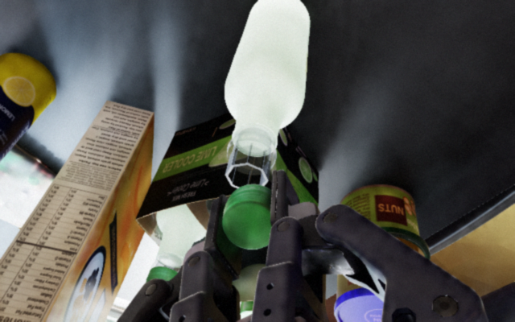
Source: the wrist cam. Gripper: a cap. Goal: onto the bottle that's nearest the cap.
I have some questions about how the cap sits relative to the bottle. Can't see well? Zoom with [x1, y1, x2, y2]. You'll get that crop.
[210, 130, 350, 270]
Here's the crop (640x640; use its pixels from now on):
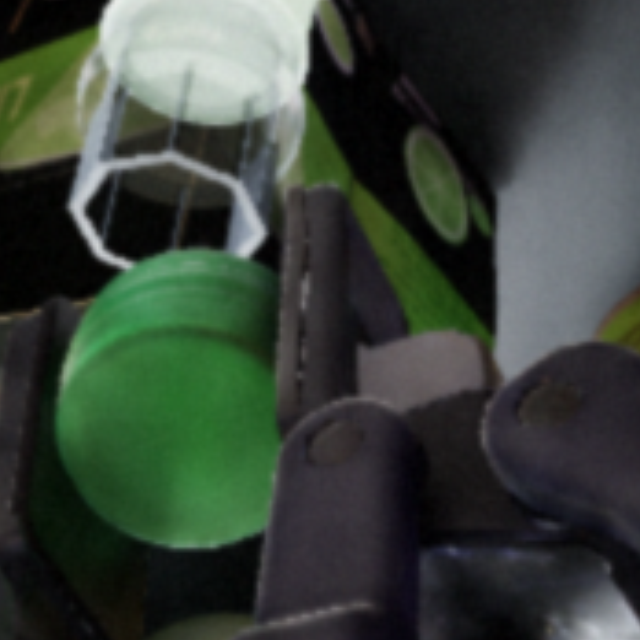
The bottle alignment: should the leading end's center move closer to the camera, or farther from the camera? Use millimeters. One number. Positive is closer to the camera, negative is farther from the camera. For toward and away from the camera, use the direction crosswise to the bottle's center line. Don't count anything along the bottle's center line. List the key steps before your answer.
Leading end at (202, 358), bottle at (167, 221)
Gap along the axis ≈ 13.6 mm
Pushed straight on, it lands at (219, 258)
Its miss has a component of 27.1 px farther from the camera
Scale that way ≈ 6.1 px/mm
Offset = 27.1 / 6.1 = 4.4 mm
=> 4.4
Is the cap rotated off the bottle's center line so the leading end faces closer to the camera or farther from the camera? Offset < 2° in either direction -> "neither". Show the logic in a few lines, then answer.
If it were straight, the cap would be seen about 53° from end-on
It's seen about 26° from end-on
Its rear end leans 53 - 26 = 27° closer to the camera, so its leading end points farther from the camera
=> farther
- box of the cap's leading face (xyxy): [78, 245, 326, 466]
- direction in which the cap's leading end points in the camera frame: [0.08, -0.32, 0.94]
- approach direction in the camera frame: [0.14, -0.71, 0.69]
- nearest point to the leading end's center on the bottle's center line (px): (146, 319)
